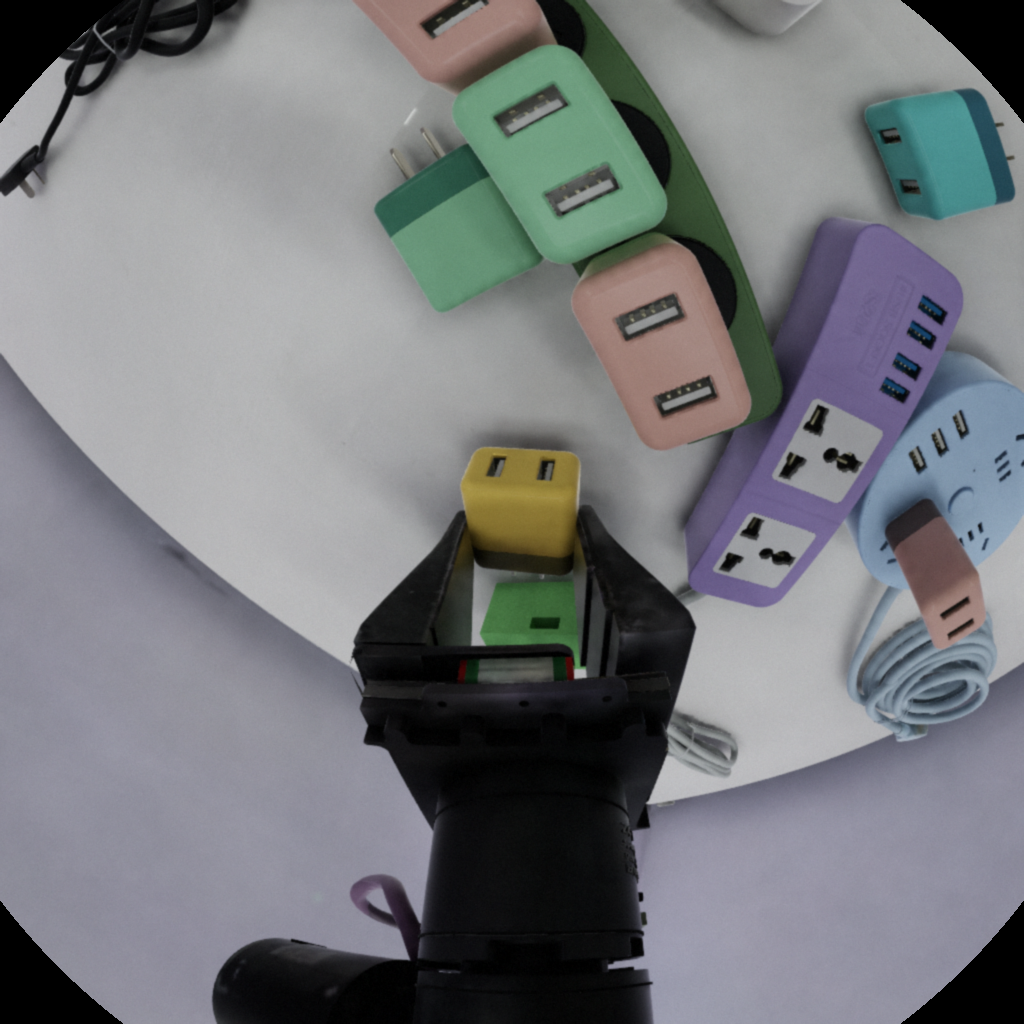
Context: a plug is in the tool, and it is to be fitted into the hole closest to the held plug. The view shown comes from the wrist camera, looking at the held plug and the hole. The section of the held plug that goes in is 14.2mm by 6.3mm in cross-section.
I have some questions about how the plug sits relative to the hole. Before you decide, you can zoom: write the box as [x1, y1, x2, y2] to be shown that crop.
[390, 450, 610, 670]
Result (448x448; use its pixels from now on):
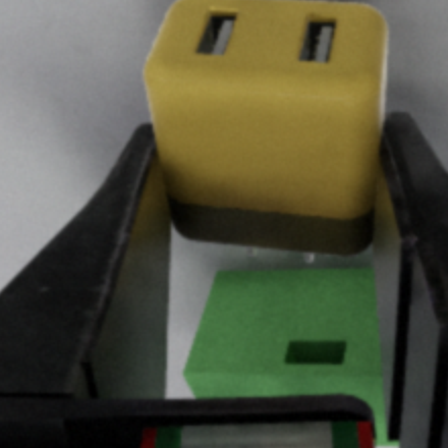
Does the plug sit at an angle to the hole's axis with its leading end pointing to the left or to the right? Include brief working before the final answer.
Leading end at [281, 253]
50 mm back along its center line: [270, 83]
If it were straight, that would be at [219, 70]
The difference has a component of 43.0 px to the right
At about 5.36 px/mm, that's 43.0 / 5.36 = 8.0 mm
Its rear end leans asin(8.0 / 50) = 9° that way, so its leading end points to the left
So: left
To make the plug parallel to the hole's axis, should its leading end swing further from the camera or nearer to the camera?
nearer
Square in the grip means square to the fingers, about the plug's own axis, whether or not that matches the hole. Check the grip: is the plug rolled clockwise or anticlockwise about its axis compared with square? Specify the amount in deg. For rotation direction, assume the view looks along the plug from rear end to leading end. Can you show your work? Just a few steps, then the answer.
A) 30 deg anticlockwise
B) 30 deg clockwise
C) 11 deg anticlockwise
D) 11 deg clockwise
Across its leading end, its midline runs from [250, 250] to [313, 256]
Square in the fingers, that would run from [250, 254] to [313, 252]
So it's rolled about 11° clockwise
So: D
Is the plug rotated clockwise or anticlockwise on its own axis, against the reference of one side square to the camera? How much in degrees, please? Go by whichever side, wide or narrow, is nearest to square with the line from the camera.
13 deg clockwise
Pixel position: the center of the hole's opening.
[315, 352]
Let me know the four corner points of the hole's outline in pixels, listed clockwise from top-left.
[289, 340], [347, 341], [342, 364], [283, 363]
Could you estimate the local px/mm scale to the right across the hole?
4.0
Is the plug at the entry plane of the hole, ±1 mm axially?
no
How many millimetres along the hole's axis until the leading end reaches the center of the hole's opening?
35.9 mm
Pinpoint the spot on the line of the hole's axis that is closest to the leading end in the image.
[281, 254]
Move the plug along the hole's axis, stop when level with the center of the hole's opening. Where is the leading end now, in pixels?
[315, 351]
